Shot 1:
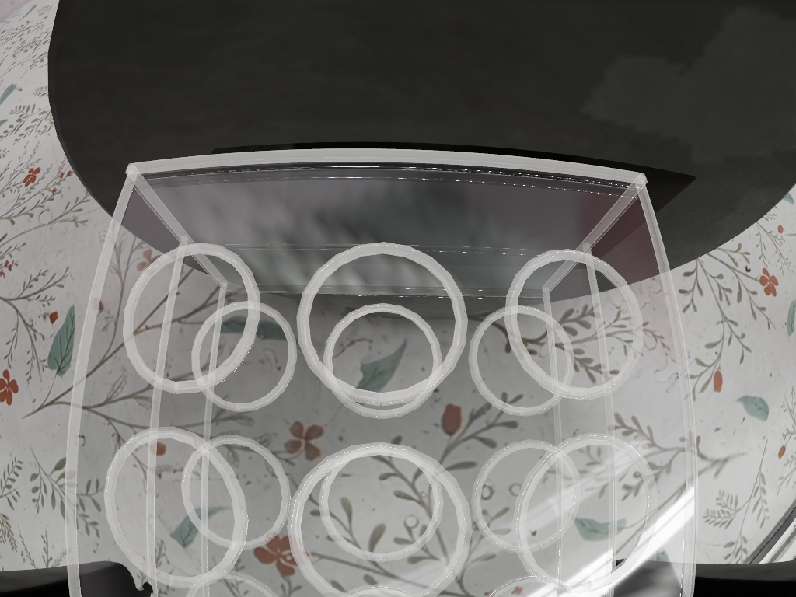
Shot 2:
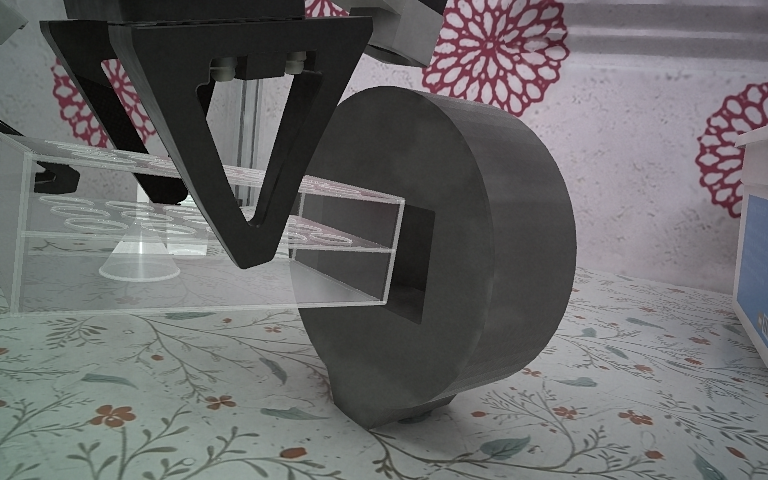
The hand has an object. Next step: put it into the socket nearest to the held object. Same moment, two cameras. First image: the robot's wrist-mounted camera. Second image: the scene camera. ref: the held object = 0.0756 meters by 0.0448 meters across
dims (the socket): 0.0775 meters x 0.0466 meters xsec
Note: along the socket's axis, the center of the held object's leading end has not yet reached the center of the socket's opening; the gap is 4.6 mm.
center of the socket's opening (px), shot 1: [456, 221]
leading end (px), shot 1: [385, 233]
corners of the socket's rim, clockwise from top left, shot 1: [209, 149], [698, 176], [586, 269], [280, 263]
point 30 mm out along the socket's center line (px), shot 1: [463, 384]
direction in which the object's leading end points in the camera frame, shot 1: [0.01, -0.94, 0.35]
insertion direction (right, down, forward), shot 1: [0.00, -0.96, 0.28]
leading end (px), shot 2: [343, 233]
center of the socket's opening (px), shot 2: [368, 248]
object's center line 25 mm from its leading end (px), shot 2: [296, 230]
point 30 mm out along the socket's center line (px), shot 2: [311, 251]
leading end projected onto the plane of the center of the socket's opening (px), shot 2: [351, 233]
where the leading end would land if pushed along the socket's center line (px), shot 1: [385, 209]
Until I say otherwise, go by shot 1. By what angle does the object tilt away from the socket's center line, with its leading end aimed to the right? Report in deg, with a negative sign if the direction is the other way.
0
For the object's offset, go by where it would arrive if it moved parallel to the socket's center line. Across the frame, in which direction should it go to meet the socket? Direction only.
right
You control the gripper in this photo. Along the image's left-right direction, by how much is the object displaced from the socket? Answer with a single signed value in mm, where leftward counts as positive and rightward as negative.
+12.9 mm
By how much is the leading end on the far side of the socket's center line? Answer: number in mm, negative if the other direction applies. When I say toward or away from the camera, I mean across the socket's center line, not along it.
-5.1
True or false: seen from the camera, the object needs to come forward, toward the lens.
False
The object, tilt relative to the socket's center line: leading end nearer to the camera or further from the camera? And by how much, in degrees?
5 deg further
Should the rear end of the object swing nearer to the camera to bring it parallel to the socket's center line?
no
